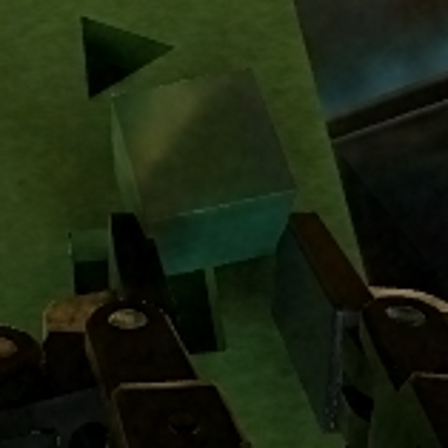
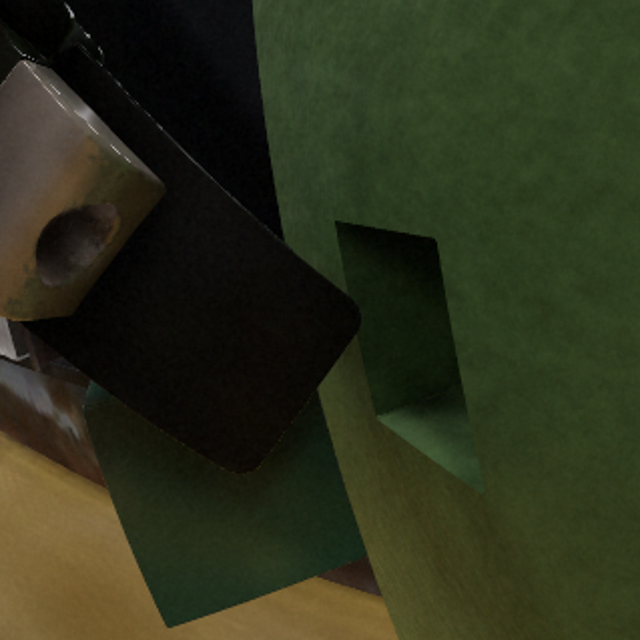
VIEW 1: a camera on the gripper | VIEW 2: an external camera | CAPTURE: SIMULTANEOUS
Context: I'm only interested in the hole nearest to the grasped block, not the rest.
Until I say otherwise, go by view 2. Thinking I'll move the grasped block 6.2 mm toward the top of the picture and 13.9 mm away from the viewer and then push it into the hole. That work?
No. That move goes the wrong way. Roll the grasped block 8° clockwise, as seen from its rear end. Shift the grasped block 6.2 mm toward the top of the picture and 13.9 mm toward the viewer. Then slide it straight in.
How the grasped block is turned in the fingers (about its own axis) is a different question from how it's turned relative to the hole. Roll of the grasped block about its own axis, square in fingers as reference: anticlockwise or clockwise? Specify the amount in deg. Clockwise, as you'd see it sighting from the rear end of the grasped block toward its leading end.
Anticlockwise, 11°
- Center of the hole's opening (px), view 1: (144, 288)
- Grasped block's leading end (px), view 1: (192, 207)
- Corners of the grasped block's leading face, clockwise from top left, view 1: (112, 165), (237, 139), (277, 252), (144, 282)
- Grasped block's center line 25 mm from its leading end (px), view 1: (201, 141)
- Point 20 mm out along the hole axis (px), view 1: (144, 244)
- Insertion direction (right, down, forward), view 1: [0.06, 0.53, 0.85]
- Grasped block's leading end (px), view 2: (306, 434)
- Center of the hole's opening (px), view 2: (399, 347)
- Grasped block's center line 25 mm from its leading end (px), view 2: (121, 490)
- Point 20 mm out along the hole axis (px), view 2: (233, 400)
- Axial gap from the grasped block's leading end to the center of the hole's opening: 11.0 mm
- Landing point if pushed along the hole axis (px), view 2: (382, 407)
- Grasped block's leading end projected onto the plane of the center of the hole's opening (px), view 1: (190, 233)
